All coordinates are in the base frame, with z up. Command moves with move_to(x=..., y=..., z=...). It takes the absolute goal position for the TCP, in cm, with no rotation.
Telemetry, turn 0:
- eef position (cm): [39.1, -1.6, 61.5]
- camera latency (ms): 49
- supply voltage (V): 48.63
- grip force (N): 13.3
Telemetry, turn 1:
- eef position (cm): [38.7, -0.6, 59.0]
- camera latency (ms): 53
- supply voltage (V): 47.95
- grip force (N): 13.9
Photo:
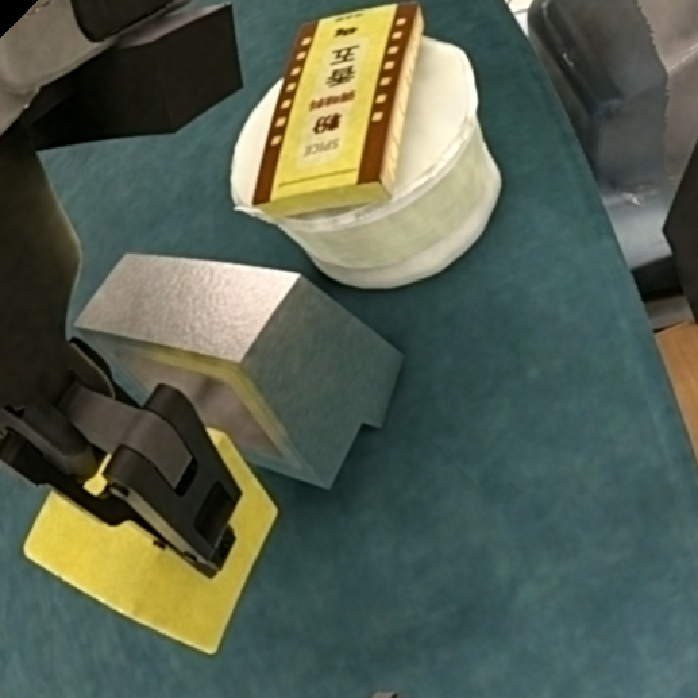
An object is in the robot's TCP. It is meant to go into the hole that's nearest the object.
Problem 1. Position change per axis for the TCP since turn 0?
[-0.4, 1.0, -2.5]
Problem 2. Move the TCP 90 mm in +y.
move_to(x=38.7, y=8.4, z=59.0)
